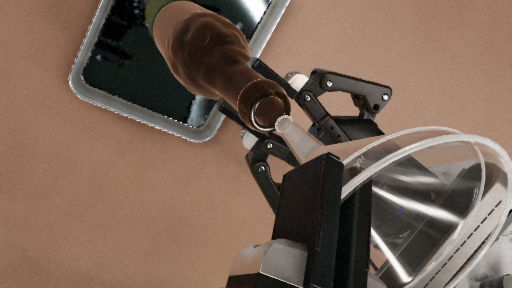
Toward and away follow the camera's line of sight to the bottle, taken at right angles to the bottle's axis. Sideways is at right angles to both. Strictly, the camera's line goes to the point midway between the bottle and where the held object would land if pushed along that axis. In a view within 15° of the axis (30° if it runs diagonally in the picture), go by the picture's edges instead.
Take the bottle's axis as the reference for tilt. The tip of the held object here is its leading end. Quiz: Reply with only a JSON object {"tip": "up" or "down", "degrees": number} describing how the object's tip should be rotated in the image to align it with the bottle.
{"tip": "down", "degrees": 2}

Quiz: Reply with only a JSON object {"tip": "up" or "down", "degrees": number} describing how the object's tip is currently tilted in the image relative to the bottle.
{"tip": "up", "degrees": 2}

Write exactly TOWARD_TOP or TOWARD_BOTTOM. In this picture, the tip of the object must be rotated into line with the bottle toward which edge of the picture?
TOWARD_BOTTOM

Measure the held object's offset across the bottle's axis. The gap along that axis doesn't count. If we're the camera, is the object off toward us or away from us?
away from us

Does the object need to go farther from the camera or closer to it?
Closer to the camera, by 11.2 mm.

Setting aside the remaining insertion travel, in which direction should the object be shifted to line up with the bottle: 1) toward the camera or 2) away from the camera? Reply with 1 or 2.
1
